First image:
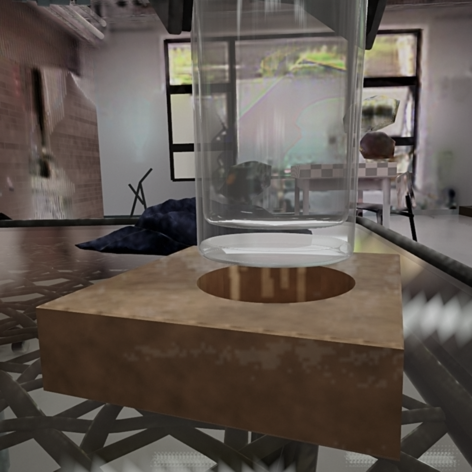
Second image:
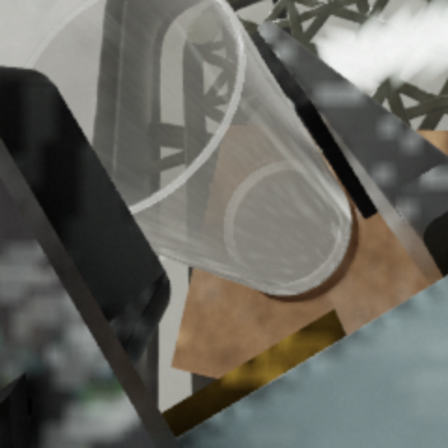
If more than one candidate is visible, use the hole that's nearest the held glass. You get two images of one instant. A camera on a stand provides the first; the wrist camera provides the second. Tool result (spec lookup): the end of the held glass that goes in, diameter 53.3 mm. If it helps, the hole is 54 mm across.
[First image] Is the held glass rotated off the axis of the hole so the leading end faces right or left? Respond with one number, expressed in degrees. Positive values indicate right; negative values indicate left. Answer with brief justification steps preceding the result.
Leading end at (274, 254)
50 mm back along its center line: (275, 105)
If it were straight, that would be at (272, 104)
The difference has a component of 3.2 px right
At about 3.06 px/mm, that's 3.2 / 3.06 = 1.0 mm
Its rear end leans asin(1.0 / 50) = 1° that way, so its leading end points left
So: -1
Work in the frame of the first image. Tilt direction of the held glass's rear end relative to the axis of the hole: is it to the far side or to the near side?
far side
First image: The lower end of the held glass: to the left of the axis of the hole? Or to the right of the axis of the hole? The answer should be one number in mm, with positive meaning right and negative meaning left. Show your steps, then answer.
Leading end at (274, 254), hole at (274, 279)
Gap along the axis ≈ 8.8 mm
Pushed straight in, it lands at (274, 279)
Its miss has a component of 0.1 px left
Scale that way ≈ 2.89 px/mm
Offset = 0.1 / 2.89 = 0.0 mm
So: 0.0
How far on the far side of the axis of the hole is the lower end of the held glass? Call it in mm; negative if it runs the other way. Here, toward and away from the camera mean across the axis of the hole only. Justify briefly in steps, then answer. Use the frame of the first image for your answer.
The first image: leading end at (274, 254), hole at (274, 279)
The second image: leading end at (286, 225), hole at (292, 231)
Let g be the gap along the axis, d the offset away from the first image's camera, and s the offset to the right in the first image
s ≈ 0.0 mm
In the first image it looks 8.4 mm out along the axis: 0.97 g + 0.25 d = 8.4
In the second image it looks 3.3 mm out along the axis: 0.37 g - 0.74 d + 0.57 s = 3.3
Solving: g = 8.7 mm, d = -0.1 mm
So: -0.1
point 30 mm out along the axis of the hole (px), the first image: (273, 192)
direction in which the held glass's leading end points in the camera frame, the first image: [0.00, 0.99, 0.12]
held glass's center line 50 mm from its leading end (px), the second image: (240, 187)
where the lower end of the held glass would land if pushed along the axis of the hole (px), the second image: (292, 231)
